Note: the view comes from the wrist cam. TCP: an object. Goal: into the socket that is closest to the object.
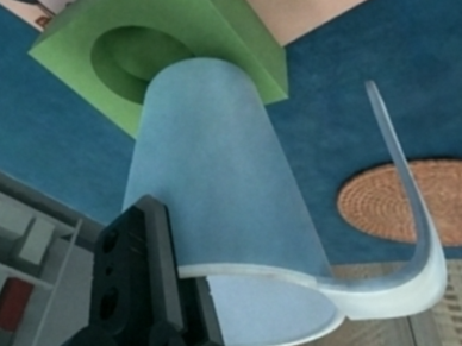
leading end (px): x=200, y=97
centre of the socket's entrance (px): x=145, y=71
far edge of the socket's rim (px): x=139, y=104
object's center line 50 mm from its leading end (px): x=207, y=175
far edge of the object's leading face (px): x=189, y=132
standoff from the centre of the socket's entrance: 7.1 mm
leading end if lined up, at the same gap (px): x=142, y=79
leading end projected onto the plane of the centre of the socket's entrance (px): x=201, y=88
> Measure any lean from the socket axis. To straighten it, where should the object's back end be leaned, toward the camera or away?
It should be leaned away from the camera.
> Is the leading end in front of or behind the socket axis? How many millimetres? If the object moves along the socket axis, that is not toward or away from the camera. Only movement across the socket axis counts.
behind, 2.3 mm
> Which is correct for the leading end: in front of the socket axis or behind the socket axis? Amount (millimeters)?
behind, 2.3 mm
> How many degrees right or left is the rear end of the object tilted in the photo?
9.7° right.
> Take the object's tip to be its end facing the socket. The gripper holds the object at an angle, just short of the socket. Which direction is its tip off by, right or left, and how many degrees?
Left, 9.7 degrees
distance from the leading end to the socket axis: 34.8 mm
